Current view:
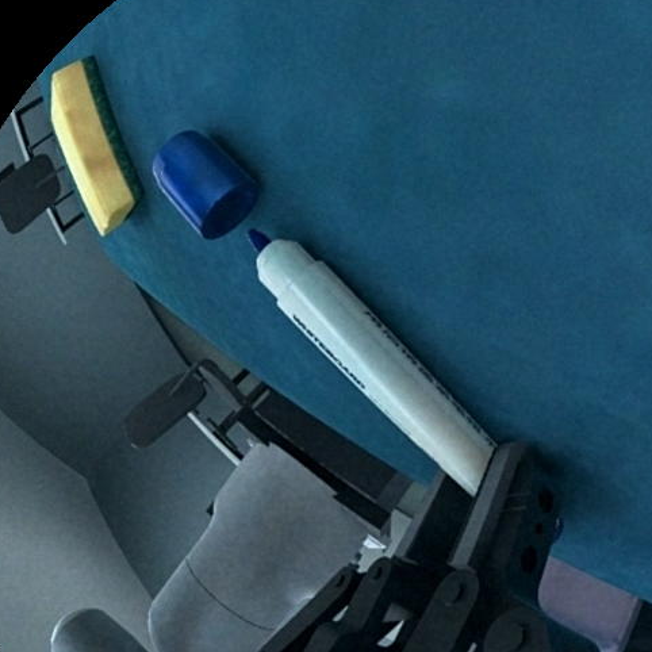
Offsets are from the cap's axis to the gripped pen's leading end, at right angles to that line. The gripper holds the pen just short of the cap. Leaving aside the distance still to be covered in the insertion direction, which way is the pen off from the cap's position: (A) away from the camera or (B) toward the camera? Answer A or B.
A

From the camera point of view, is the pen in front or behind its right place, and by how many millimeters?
Behind, 2.3 mm

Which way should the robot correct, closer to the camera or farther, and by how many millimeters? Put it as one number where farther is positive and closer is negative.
-2.3 mm
